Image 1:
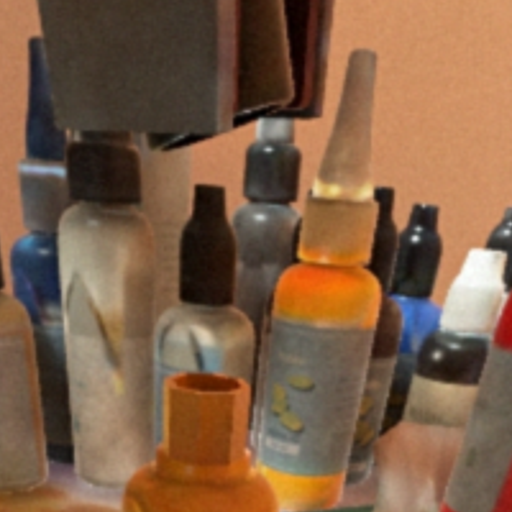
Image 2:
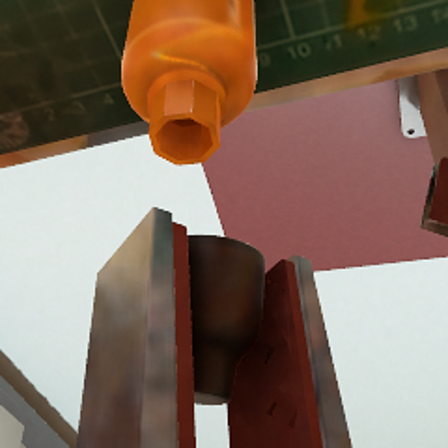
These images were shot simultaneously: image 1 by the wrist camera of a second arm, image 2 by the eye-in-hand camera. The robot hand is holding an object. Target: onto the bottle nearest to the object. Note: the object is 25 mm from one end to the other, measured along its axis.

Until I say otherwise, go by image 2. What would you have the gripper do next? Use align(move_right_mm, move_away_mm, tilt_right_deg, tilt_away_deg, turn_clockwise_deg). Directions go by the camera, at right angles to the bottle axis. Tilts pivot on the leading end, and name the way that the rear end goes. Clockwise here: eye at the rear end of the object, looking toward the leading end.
align(-6.2, -0.2, 3, -18, 0)
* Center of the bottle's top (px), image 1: [207, 382]
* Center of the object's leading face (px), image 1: [220, 128]
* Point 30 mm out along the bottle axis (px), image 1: [220, 132]
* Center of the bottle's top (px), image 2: [184, 139]
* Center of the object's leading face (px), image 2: [210, 255]
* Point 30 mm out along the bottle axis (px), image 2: [176, 251]
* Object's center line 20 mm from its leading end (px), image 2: [200, 368]
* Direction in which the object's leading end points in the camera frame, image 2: [0.12, -0.86, 0.49]
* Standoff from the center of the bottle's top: 30 mm
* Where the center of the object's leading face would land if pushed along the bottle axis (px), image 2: [213, 142]
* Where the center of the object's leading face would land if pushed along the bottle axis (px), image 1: [206, 392]

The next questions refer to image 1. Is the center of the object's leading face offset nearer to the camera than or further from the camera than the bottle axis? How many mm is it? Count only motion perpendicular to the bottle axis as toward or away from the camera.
Nearer, 6 mm

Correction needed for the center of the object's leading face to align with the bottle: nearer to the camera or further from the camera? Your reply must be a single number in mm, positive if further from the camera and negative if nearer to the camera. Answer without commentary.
6
